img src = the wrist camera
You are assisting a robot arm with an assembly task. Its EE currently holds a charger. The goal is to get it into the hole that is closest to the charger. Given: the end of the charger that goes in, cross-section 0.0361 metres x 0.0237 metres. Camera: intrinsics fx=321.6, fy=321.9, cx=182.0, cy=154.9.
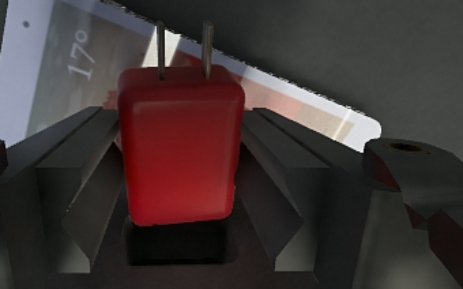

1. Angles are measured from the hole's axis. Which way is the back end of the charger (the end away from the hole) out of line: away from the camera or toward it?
Toward it
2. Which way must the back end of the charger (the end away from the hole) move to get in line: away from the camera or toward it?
Away from the camera
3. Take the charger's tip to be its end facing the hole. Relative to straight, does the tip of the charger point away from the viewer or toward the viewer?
away
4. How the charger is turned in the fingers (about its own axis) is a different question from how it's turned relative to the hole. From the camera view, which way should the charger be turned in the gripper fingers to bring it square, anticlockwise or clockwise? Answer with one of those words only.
clockwise
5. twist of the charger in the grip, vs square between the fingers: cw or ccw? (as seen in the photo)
ccw
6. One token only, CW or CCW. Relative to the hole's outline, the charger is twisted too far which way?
CCW
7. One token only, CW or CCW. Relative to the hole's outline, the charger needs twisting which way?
CW
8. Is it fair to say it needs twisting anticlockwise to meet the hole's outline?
No
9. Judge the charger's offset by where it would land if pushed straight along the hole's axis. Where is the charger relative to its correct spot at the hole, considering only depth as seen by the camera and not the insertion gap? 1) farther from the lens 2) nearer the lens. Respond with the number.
1
